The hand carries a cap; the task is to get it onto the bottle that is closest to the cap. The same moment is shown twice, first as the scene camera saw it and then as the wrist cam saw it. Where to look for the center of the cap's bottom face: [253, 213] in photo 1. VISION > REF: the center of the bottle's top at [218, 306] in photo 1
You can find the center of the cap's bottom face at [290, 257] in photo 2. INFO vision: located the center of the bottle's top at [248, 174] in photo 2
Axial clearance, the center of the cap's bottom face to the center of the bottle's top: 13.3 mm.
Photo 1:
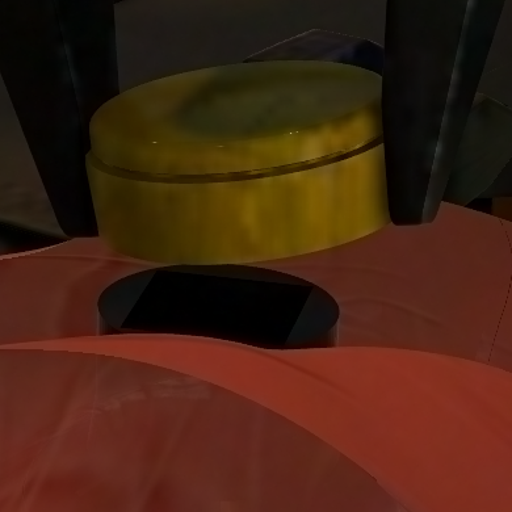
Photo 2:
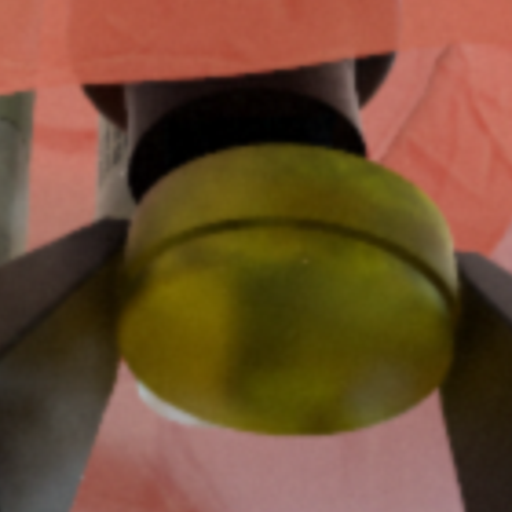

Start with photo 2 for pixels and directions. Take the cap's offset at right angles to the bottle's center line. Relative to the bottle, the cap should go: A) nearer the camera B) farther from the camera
A
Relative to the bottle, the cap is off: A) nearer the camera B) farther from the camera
B
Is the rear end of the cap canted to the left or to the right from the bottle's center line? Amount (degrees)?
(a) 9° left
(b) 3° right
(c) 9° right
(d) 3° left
a
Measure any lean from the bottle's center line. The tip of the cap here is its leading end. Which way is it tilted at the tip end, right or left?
right
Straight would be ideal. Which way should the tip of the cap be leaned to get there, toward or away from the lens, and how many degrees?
Toward the lens, 2°
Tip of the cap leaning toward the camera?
No
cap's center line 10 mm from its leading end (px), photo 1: [244, 137]
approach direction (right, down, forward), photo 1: [-0.05, 0.93, 0.36]
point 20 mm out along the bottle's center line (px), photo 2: [262, 303]
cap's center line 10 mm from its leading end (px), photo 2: [285, 325]
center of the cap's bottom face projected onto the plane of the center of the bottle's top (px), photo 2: [279, 174]
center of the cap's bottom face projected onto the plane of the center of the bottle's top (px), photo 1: [248, 310]
